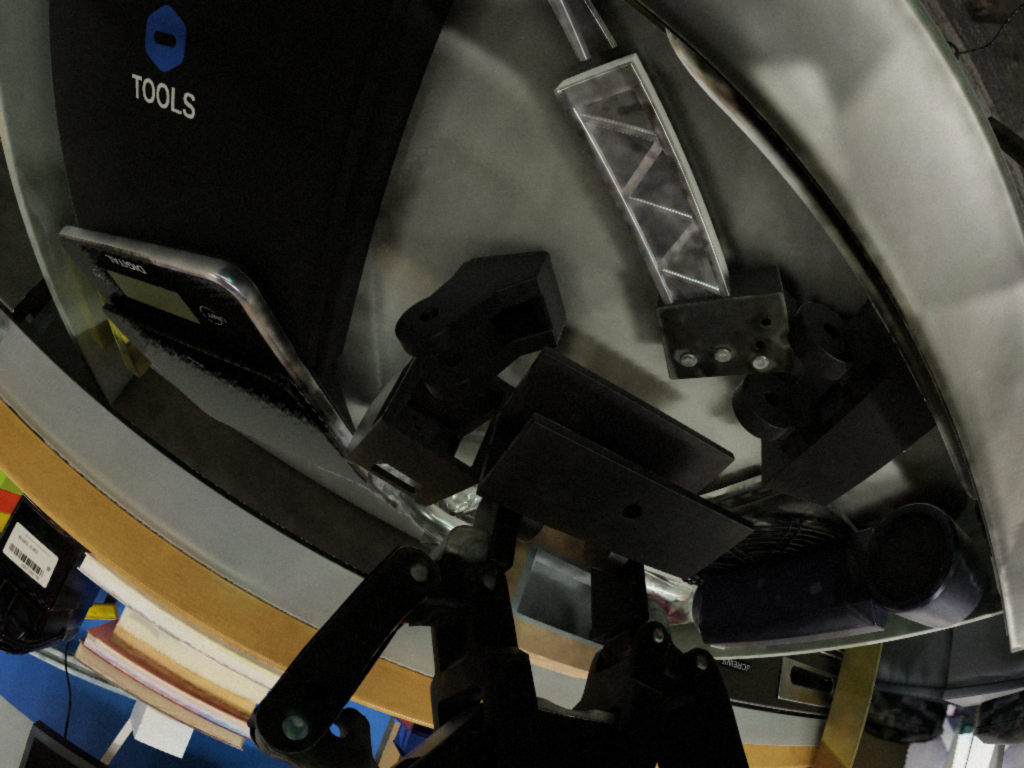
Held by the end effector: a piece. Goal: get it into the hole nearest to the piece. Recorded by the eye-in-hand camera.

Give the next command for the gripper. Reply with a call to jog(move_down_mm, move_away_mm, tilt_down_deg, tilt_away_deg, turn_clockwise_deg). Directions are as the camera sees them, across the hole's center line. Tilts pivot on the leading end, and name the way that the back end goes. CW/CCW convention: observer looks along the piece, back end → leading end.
jog(23.1, 12.3, 18, -3, 1)
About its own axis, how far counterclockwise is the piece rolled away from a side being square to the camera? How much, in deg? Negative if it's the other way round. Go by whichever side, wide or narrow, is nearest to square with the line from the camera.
34.8
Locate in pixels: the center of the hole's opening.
(573, 600)
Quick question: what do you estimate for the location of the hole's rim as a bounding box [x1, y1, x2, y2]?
[516, 547, 622, 647]
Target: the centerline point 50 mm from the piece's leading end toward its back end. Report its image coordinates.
(644, 458)
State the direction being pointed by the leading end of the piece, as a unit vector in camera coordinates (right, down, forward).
[-0.47, 0.67, 0.57]
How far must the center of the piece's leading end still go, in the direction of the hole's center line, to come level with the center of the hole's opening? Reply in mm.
9.0 mm
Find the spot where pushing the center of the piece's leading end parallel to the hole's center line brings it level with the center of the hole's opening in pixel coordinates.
(537, 544)
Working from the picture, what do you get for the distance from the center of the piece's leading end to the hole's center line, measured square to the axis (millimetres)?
26.2 mm
